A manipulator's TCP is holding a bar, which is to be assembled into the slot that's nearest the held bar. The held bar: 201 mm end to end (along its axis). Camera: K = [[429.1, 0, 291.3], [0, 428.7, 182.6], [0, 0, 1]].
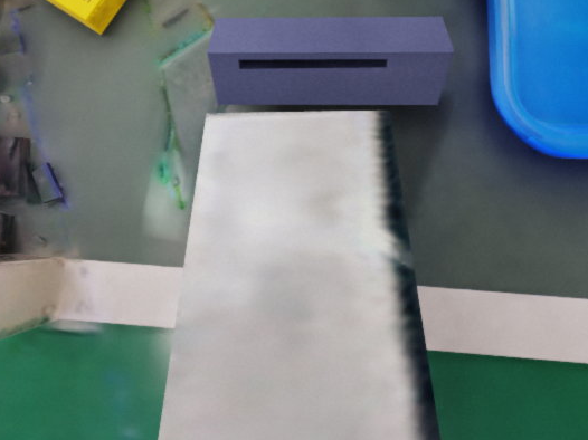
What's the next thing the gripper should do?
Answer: Swing the bar's tail end 7° nearer to the camera, pivoting on its leading end. Move the bar 7 mm to the right and 12 mm further from the camera. Then push it straight in.
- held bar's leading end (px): (297, 115)
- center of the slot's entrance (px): (312, 64)
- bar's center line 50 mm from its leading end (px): (297, 217)
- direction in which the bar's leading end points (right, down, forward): [0.01, -0.84, 0.54]
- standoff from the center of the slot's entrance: 55 mm
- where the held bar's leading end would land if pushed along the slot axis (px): (300, 43)
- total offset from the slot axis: 14 mm
